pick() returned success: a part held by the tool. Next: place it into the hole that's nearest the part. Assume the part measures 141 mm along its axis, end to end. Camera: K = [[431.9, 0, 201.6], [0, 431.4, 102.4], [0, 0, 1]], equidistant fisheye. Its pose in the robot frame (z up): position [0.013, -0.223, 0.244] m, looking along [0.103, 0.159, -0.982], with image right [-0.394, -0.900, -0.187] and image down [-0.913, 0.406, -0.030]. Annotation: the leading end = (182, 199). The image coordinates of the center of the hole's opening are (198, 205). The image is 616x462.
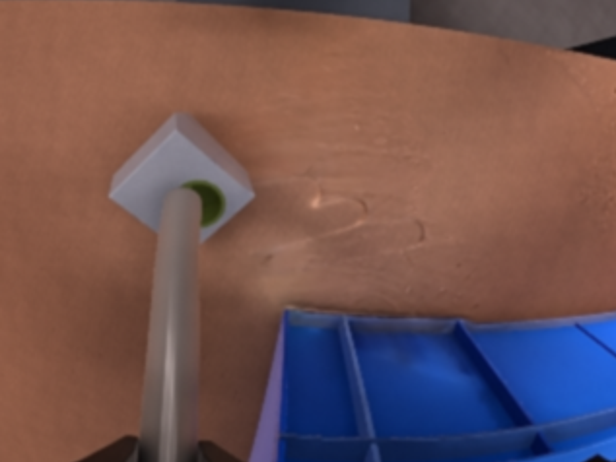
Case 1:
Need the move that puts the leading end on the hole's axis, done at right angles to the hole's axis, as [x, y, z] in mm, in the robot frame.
[-9.6, -3.5, -4.7]
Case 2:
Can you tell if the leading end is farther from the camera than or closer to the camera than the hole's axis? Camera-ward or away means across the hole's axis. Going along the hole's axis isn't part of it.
Closer
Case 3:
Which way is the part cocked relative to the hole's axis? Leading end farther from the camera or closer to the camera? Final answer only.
Closer
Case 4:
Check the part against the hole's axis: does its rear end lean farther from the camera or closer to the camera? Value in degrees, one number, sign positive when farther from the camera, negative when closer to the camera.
14
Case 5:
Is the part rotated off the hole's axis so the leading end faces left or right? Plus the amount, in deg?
6° right
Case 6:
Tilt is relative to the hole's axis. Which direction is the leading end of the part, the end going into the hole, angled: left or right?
right
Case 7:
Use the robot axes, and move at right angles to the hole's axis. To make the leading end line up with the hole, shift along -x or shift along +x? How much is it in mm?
10 mm -x
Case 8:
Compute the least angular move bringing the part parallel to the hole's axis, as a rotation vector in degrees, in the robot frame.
[9, 11, 5]
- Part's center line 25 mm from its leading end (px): (180, 240)
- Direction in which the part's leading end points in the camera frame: [0.01, -0.54, 0.84]
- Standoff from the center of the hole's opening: 8 mm
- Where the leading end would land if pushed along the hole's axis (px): (182, 191)
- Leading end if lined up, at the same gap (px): (199, 213)
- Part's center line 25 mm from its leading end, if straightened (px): (185, 229)
